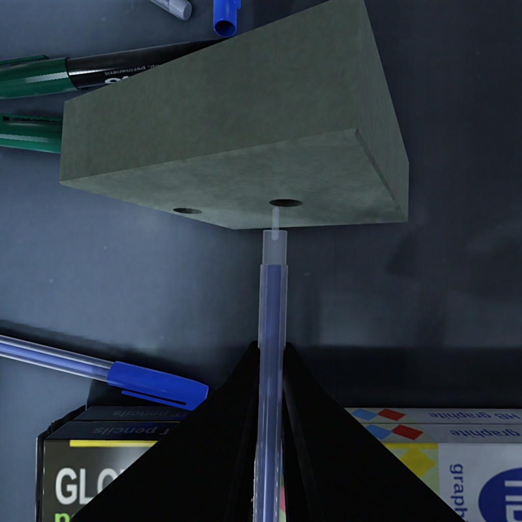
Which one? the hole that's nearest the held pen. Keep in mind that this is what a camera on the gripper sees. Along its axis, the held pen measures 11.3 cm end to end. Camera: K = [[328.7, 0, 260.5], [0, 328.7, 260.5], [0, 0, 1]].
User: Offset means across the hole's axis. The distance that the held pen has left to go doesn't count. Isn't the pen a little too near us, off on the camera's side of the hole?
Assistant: No
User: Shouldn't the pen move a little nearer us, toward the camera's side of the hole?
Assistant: Yes
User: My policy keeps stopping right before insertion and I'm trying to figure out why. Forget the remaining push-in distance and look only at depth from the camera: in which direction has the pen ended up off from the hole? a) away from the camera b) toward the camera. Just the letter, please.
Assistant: a
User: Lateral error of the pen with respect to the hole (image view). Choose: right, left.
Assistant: Left
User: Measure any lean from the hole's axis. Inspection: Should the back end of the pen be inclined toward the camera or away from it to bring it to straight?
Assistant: The back end should be inclined 3° toward the camera.
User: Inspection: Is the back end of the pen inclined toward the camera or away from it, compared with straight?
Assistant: The back end is inclined 3° away from the camera.
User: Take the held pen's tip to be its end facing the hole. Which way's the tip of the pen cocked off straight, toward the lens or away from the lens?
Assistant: Toward
